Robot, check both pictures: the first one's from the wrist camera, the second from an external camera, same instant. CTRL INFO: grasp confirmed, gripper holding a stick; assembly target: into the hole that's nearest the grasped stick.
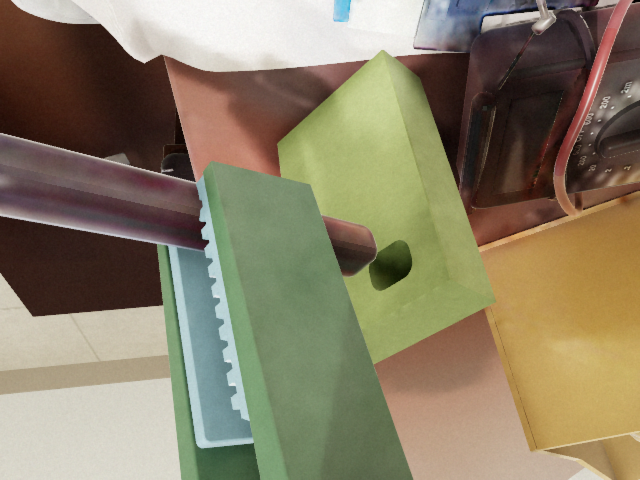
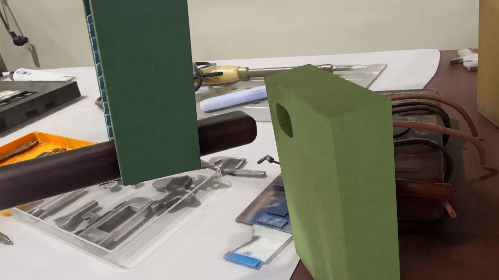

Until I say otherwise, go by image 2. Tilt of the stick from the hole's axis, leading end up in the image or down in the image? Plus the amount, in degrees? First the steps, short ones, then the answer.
Leading end at [252, 124]
50 mm back along its center line: [109, 160]
If it were straight, that would be at [112, 167]
The difference has a component of 7.0 px up in the image
At about 3.08 px/mm, that's 7.0 / 3.08 = 2.3 mm
Its rear end leans asin(2.3 / 50) = 3° that way, so its leading end points down in the image
So: down, 3°
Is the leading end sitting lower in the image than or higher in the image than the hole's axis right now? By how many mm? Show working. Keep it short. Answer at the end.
Leading end at [252, 124], hole at [284, 120]
Gap along the axis ≈ 11.7 mm
Pushed straight in, it lands at [282, 115]
Its miss has a component of 5.4 px up in the image
Scale that way ≈ 2.75 px/mm
Offset = 5.4 / 2.75 = 2.0 mm
So: higher, 2.0 mm
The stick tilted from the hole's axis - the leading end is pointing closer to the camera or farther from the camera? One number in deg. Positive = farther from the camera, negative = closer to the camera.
9
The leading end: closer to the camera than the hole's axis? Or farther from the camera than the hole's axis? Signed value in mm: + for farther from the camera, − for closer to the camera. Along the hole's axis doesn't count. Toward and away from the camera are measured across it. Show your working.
Image 2: leading end at [252, 124], hole at [284, 120]
Image 1: leading end at [364, 253], hole at [389, 265]
Let g be the gap along the axis, d the offset away from image 2's camera, and s the offset downward in image 2
s ≈ -2.0 mm
In image 2 it looks 11.4 mm out along the axis: 0.96 g + 0.29 d = 11.4
In image 1 it looks 0.0 mm across the axis (down is positive): -0.95 d - 0.32 s = 0.0
Solving: g = 11.7 mm, d = 0.7 mm
So: 0.7
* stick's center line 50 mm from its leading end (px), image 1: [174, 212]
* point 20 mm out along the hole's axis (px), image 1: [335, 240]
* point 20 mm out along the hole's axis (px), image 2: [232, 136]
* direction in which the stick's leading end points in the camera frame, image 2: [0.90, -0.24, 0.36]
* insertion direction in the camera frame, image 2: [0.93, -0.30, 0.20]
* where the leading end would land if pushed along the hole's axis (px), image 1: [394, 267]
